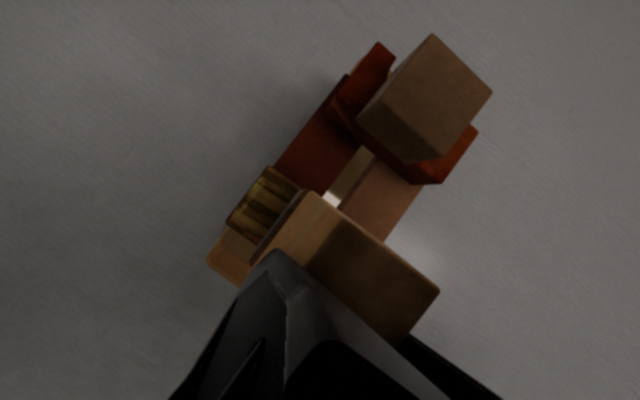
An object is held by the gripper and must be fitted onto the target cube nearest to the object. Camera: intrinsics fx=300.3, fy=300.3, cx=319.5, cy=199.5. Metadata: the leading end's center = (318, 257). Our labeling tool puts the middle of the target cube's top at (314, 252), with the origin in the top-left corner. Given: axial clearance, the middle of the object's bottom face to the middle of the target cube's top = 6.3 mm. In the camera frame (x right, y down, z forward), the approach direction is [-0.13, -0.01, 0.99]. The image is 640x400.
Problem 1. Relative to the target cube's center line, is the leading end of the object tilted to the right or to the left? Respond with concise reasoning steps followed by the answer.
Leading end at (318, 257)
20 mm back along its center line: (338, 292)
If it were straight, that would be at (330, 275)
The difference has a component of 9.1 px to the right
At about 4.39 px/mm, that's 9.1 / 4.39 = 2.1 mm
Its back end leans asin(2.1 / 20) = 6° that way, so its leading end points to the left
=> Left
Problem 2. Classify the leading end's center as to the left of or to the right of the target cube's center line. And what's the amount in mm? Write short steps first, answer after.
Leading end at (318, 257), target cube at (314, 252)
Gap along the axis ≈ 6.3 mm
Pushed straight on, it lands at (316, 253)
Its miss has a component of 1.8 px to the right
Scale that way ≈ 3.21 px/mm
Offset = 1.8 / 3.21 = 0.6 mm
=> Right, 0.6 mm
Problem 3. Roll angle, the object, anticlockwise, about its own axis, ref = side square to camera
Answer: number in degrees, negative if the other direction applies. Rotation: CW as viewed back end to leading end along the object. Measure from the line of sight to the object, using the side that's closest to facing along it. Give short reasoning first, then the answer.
Across its leading end, its midline runs from (288, 297) to (349, 217)
Square to the camera, that would run from (274, 284) to (361, 231)
So it's rolled about 24° anticlockwise
=> +24
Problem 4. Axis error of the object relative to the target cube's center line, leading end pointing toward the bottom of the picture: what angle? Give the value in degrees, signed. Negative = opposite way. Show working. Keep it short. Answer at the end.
Leading end at (318, 257)
20 mm back along its center line: (338, 292)
If it were straight, that would be at (330, 275)
The difference has a component of 17.8 px toward the bottom of the picture
At about 4.45 px/mm, that's 17.8 / 4.45 = 4.0 mm
Its back end leans asin(4.0 / 20) = 12° that way, so its leading end points toward the top of the picture
=> -12
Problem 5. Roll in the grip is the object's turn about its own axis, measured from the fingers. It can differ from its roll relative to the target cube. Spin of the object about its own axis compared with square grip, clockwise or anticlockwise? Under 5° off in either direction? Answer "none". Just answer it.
none
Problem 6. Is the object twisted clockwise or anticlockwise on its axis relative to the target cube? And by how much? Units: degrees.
Anticlockwise, 1°
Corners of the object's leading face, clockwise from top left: (309, 188), (384, 243), (326, 319), (246, 272)
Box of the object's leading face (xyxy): [246, 188, 384, 319]
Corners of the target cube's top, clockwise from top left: (305, 186), (378, 242), (323, 318), (246, 264)
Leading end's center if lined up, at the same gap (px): (316, 256)
